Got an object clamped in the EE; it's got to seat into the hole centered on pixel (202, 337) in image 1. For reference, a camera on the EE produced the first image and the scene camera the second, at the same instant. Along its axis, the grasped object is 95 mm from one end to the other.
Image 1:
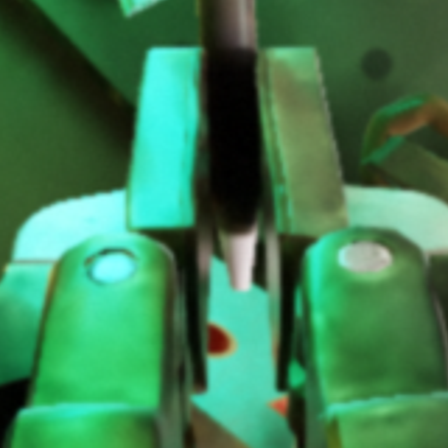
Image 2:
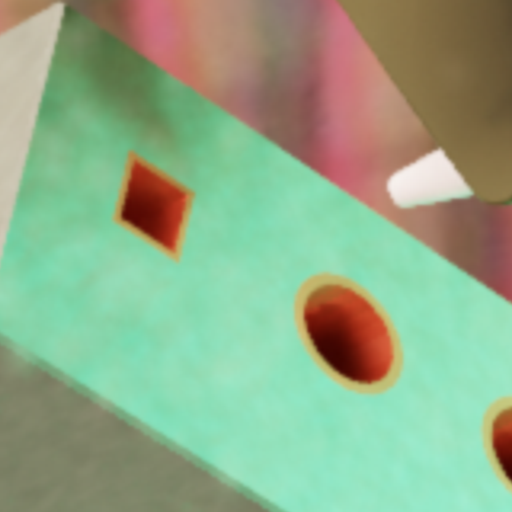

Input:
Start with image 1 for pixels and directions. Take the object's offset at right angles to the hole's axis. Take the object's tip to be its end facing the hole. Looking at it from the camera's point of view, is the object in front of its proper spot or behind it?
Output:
front

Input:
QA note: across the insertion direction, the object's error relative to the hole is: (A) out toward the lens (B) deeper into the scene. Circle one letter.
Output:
A

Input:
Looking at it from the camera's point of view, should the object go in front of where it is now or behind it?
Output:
behind

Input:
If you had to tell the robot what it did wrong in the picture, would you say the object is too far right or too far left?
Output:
I'd say it's too far right.

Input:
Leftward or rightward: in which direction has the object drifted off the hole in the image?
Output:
Rightward

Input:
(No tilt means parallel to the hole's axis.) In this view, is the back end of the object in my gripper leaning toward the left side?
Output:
Yes

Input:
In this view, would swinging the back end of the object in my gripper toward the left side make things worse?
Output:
Yes

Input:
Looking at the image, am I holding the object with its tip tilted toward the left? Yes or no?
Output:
No

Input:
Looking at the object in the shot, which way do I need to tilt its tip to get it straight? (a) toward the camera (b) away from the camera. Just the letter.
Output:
b

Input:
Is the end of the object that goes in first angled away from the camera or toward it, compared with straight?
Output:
toward
